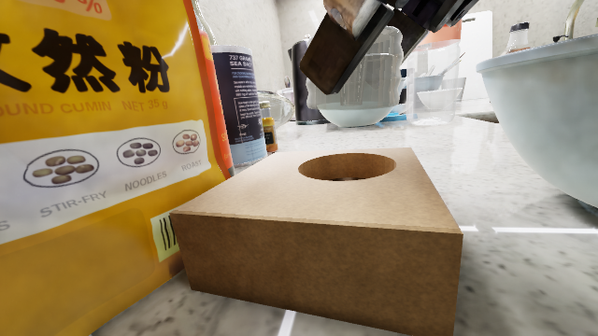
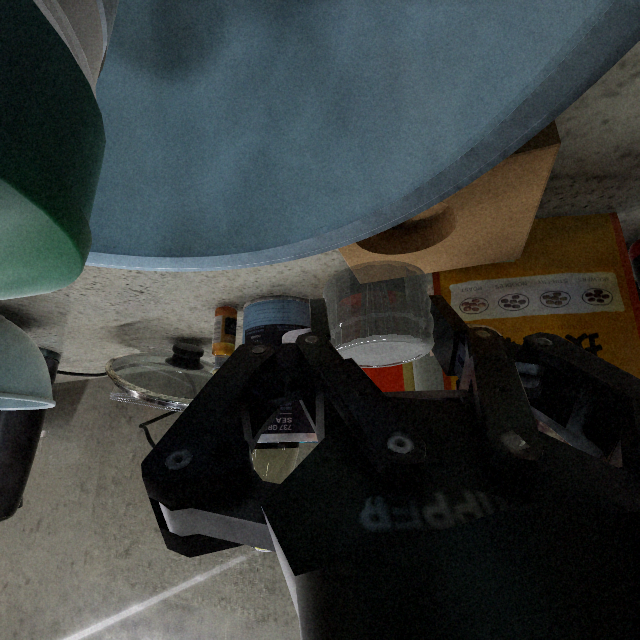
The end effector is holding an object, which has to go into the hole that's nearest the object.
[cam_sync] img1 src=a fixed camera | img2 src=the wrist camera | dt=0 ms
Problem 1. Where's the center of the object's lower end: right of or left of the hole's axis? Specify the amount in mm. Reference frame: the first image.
right, 4.5 mm
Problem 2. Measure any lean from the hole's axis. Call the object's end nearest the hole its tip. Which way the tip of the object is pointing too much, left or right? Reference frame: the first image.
It points too much to the left.
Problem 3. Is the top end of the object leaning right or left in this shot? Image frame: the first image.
Right.
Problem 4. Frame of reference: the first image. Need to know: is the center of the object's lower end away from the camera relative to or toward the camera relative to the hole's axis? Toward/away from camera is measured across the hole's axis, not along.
away
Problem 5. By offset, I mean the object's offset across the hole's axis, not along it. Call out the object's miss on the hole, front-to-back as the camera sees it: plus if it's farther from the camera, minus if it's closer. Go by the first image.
+16.1 mm
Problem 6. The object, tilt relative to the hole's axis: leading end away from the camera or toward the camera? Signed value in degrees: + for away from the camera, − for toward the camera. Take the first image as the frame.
+3
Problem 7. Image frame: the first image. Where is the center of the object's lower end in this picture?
(350, 105)
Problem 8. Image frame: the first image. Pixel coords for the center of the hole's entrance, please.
(345, 164)
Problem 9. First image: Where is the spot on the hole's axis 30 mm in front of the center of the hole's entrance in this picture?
(342, 106)
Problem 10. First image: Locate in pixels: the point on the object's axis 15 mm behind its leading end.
(351, 76)
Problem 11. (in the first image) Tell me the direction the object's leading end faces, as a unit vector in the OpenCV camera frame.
[0.05, 0.94, 0.33]
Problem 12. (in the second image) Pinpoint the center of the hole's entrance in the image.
(403, 230)
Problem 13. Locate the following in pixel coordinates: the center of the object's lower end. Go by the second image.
(374, 287)
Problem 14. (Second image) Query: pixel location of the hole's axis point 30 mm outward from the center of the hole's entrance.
(409, 284)
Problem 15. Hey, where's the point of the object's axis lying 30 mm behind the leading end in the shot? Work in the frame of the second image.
(380, 345)
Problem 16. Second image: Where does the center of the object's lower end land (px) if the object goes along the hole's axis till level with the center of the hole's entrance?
(370, 234)
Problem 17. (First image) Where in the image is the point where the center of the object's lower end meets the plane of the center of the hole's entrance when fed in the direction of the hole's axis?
(353, 156)
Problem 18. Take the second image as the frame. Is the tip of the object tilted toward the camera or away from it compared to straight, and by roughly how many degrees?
Away from the camera, 4°
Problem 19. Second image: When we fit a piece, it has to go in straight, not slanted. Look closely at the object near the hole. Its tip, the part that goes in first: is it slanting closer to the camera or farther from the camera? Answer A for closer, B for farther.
B
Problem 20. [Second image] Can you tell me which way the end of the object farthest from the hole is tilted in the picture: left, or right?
Right
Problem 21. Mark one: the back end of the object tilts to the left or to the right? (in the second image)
right
